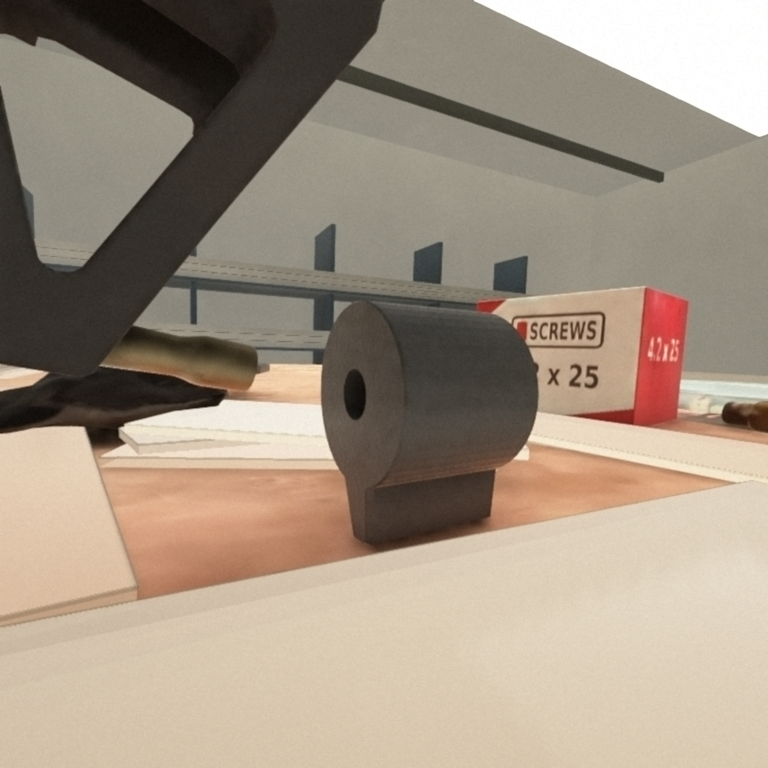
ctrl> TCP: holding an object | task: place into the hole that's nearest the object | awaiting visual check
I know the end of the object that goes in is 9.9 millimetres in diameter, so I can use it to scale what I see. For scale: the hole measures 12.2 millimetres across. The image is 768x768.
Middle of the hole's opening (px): (354, 394)
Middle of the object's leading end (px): (249, 369)
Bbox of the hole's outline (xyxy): [343, 368, 366, 420]
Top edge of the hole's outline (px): (354, 368)
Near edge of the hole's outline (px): (366, 395)
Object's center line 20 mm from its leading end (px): (143, 349)
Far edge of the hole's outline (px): (343, 394)
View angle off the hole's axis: 64.0°
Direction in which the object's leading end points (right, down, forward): [0.77, 0.15, 0.62]

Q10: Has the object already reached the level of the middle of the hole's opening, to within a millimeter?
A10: No
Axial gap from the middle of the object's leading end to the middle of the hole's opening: 24 mm
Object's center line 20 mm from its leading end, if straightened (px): (140, 368)
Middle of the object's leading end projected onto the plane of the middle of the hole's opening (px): (351, 369)
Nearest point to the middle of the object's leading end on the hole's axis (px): (251, 397)

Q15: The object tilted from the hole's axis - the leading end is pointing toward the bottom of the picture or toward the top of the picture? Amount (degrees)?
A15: Down, 9.6°

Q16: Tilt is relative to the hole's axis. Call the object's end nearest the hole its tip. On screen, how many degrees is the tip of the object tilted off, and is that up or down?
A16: 9.6°, down

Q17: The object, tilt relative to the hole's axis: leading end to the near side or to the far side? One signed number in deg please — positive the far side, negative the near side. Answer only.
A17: +8.5

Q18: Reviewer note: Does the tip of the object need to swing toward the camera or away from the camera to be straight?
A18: The tip needs to swing 8.5° toward the camera.

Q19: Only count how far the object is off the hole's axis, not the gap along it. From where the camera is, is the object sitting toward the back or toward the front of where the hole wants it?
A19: back

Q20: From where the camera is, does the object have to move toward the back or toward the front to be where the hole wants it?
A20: front
